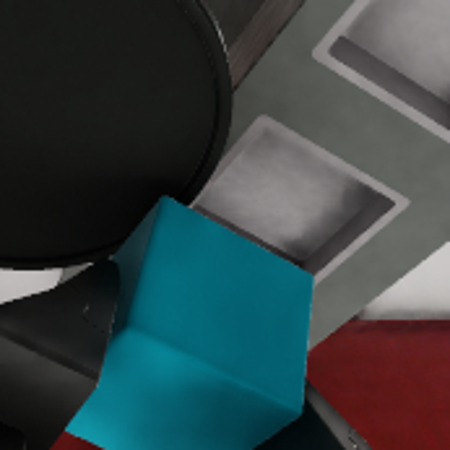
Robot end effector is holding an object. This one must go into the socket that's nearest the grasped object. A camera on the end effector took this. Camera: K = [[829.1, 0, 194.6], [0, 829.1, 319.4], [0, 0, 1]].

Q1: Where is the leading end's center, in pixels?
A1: (194, 283)
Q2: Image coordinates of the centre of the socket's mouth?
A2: (283, 214)
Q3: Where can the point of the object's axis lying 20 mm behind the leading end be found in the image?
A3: (178, 345)
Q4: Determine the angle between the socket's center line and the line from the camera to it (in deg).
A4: 41°
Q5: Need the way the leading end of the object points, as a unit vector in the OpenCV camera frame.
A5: [0.18, -0.73, 0.66]
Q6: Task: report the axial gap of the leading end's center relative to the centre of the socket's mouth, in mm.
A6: 38.1 mm
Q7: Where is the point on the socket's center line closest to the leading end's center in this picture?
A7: (266, 314)
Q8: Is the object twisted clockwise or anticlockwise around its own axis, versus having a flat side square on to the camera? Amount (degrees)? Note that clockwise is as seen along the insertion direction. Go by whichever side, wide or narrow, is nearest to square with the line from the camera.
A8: clockwise, 21°
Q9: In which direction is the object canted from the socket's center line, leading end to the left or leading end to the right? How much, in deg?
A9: 0°
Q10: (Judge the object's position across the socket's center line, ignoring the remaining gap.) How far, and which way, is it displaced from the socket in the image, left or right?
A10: 18.6 mm left
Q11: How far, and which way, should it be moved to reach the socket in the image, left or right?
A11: 18.6 mm right
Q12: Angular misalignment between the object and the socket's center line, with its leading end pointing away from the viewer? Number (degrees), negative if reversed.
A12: 0
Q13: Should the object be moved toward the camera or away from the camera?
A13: away from the camera
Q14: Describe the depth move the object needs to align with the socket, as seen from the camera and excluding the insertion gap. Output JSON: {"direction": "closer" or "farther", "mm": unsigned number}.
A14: {"direction": "farther", "mm": 5.4}
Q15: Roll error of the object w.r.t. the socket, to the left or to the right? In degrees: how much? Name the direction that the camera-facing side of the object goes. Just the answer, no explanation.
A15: 0°
